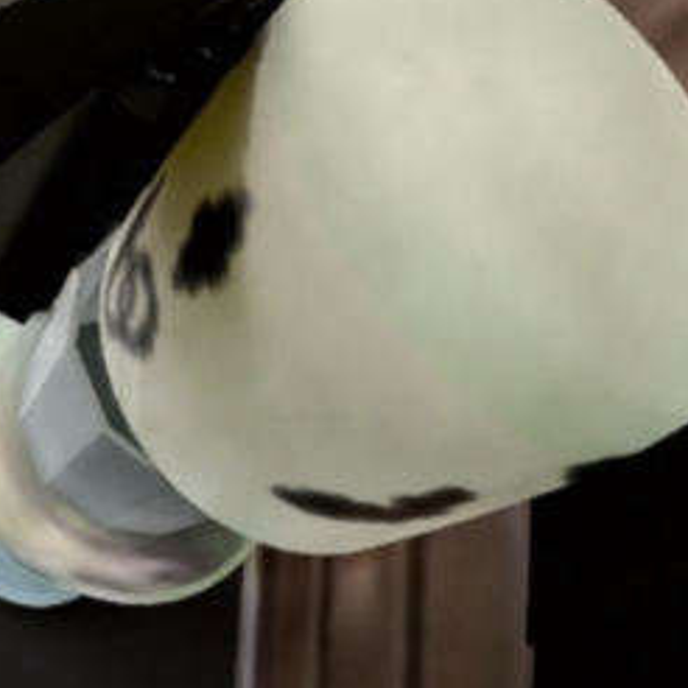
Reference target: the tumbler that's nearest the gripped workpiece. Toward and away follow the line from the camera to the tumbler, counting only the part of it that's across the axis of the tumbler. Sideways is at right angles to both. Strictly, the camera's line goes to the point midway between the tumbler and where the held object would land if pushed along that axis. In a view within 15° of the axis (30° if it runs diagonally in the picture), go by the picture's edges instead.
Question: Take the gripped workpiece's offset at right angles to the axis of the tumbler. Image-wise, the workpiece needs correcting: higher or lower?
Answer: Higher
